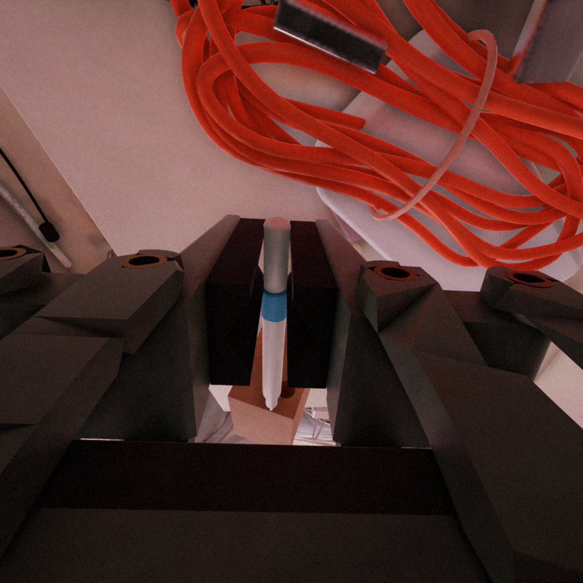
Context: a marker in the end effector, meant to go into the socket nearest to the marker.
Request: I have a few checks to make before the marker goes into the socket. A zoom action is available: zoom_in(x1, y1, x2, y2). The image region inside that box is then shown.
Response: zoom_in(200, 330, 330, 460)
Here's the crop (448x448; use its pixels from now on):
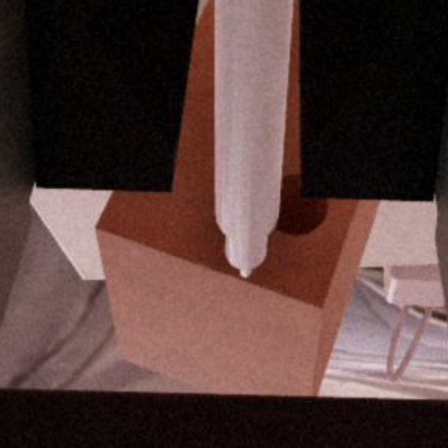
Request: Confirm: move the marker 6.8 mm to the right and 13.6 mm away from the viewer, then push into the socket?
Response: No. Swing the marker's rear end 5 deg toward the viewer, pivoting on its leading end. Then make that move, and slide it straight in.
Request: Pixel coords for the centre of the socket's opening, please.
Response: (295, 204)
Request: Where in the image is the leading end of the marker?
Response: (245, 273)
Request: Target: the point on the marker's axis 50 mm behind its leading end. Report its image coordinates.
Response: (252, 47)
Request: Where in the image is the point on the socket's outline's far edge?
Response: (296, 174)
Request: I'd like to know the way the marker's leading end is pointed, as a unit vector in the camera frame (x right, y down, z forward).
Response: [-0.06, 0.73, 0.68]
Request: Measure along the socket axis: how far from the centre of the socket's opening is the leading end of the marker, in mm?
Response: 6.0 mm
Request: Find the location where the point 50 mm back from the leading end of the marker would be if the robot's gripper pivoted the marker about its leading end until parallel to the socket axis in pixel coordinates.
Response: (247, 77)
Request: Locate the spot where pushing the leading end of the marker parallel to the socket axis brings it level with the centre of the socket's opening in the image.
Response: (245, 291)
